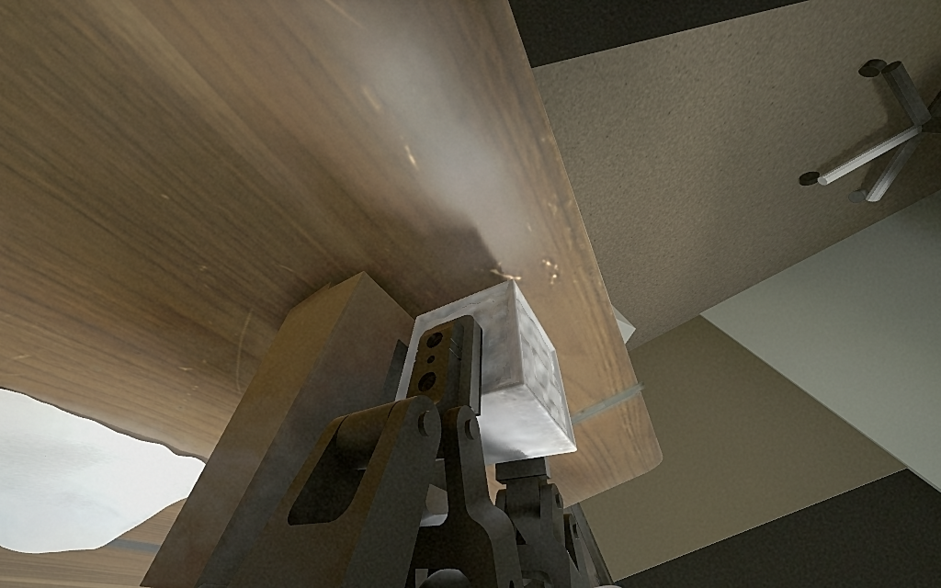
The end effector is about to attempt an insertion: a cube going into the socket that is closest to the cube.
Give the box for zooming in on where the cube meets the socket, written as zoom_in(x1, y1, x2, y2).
zoom_in(300, 240, 640, 580)
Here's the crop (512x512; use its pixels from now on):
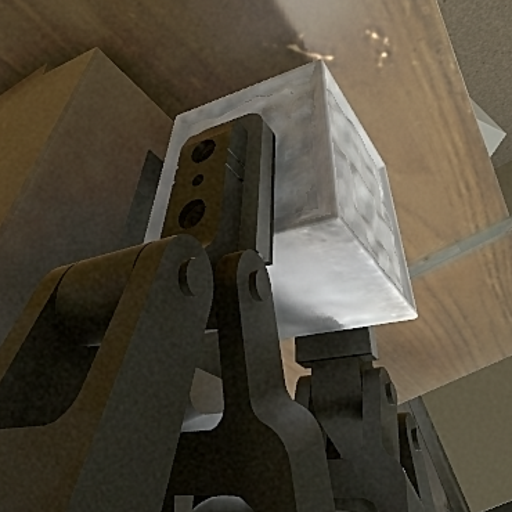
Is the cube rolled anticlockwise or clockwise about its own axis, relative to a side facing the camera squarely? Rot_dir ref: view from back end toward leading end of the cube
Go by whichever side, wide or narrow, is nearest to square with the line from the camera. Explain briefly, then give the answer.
Across its leading end, its midline runs from (198, 312) to (220, 162)
Square to the camera, that would run from (229, 313) to (194, 148)
So it's rolled about 36° clockwise
=> Clockwise
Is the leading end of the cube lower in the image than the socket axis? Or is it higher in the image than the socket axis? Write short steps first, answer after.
Leading end at (211, 226), socket at (184, 261)
Gap along the axis ≈ 12.3 mm
Pushed straight in, it lands at (180, 234)
Its miss has a component of 26.7 px toward the top of the picture
Scale that way ≈ 3.27 px/mm
Offset = 26.7 / 3.27 = 8.2 mm
=> Higher
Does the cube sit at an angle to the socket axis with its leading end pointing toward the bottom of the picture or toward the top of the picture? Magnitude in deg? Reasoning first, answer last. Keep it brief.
Leading end at (211, 226)
50 mm back along its center line: (362, 186)
If it were straight, that would be at (362, 186)
The difference has a component of 0.2 px toward the top of the picture
At about 3.84 px/mm, that's 0.2 / 3.84 = 0.1 mm
Its back end leans asin(0.1 / 50) = 0° that way
=> 0 degrees
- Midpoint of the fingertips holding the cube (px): (285, 200)
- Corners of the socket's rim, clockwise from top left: (148, 148), (238, 226), (223, 380), (96, 318)
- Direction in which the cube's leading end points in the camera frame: [-0.86, 0.34, 0.37]
